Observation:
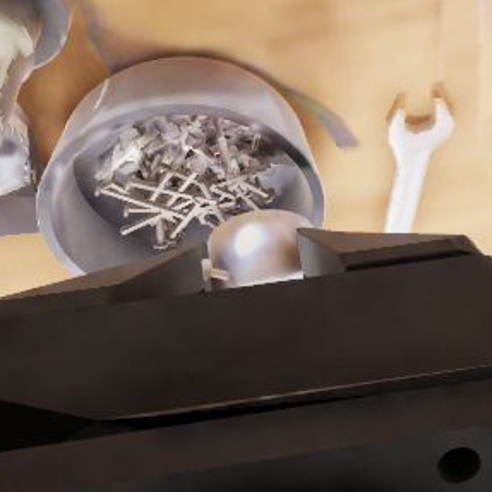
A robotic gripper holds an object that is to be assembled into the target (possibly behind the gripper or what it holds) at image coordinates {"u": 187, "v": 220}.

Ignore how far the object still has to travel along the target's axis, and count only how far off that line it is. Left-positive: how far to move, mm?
19.5 mm
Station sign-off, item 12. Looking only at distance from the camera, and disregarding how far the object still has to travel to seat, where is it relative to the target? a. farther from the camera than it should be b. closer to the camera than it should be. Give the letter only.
a
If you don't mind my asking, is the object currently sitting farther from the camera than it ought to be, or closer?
farther
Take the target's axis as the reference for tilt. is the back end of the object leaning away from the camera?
yes
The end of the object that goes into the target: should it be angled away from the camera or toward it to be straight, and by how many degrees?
Away from the camera, 12°
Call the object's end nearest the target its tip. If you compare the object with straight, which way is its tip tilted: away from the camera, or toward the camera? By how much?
Toward the camera, 12 degrees
